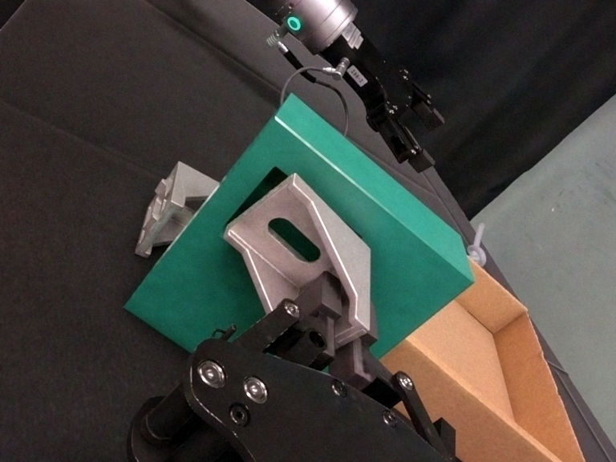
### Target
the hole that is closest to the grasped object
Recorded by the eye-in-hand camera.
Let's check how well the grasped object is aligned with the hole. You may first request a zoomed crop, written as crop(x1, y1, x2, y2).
crop(140, 30, 480, 370)
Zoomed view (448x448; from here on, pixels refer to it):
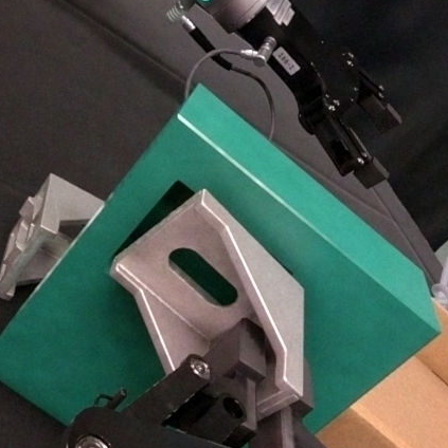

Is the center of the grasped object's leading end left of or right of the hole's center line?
Right

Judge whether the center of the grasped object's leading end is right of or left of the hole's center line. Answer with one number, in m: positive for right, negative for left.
0.0030

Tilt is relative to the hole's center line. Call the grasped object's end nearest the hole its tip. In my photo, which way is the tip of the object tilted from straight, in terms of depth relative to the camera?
Toward the camera

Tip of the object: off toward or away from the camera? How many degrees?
Toward, 8.9°

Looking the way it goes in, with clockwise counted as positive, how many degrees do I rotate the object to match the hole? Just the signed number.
-8.4

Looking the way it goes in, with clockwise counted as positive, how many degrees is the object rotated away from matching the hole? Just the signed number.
+8.4

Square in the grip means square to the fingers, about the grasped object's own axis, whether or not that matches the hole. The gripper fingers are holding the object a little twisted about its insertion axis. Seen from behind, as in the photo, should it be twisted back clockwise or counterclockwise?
Counterclockwise

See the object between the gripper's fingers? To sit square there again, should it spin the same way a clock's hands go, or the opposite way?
It should spin the opposite way to a clock's hands, by 8.5°.

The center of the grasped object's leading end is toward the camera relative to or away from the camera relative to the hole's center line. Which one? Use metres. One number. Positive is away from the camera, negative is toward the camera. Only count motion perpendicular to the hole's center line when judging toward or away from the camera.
-0.0039

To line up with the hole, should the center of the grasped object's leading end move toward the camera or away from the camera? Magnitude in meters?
Away, 0.0039 m

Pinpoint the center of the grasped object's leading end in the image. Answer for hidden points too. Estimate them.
(211, 269)

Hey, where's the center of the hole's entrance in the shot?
(199, 273)

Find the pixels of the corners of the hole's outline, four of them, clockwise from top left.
(177, 178), (300, 277), (218, 356), (100, 269)

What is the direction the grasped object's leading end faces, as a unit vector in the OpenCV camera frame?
[0.12, -0.59, 0.80]

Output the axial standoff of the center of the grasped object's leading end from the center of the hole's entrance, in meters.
0.0032 m

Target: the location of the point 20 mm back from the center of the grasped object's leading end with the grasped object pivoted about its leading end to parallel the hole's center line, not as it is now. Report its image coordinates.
(201, 307)

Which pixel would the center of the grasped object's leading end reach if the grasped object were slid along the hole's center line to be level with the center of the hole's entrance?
(213, 264)
